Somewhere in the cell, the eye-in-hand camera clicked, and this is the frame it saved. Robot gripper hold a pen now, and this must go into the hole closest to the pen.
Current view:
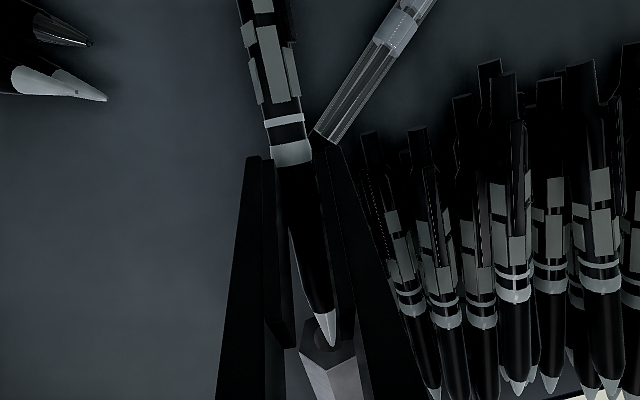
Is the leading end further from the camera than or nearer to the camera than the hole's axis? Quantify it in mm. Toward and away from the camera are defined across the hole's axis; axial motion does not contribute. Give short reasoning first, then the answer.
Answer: Leading end at [332, 345], hole at [330, 336]
Gap along the axis ≈ 1.9 mm
Pushed straight in, it lands at [333, 348]
Its miss has a component of 12.5 px nearer to the camera
Scale that way ≈ 2.71 px/mm
Offset = 12.5 / 2.71 = 4.6 mm
Answer: 4.6 mm nearer
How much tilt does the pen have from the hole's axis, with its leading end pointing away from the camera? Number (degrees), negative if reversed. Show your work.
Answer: If it were straight, the pen would be seen about 31° from end-on
It's seen about 51° from end-on
Its rear end leans 51 - 31 = 20° further from the camera, so its leading end points nearer to the camera
Answer: -20
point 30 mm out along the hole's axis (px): [314, 278]
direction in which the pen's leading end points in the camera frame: [0.19, 0.95, 0.23]
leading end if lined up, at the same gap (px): [329, 333]
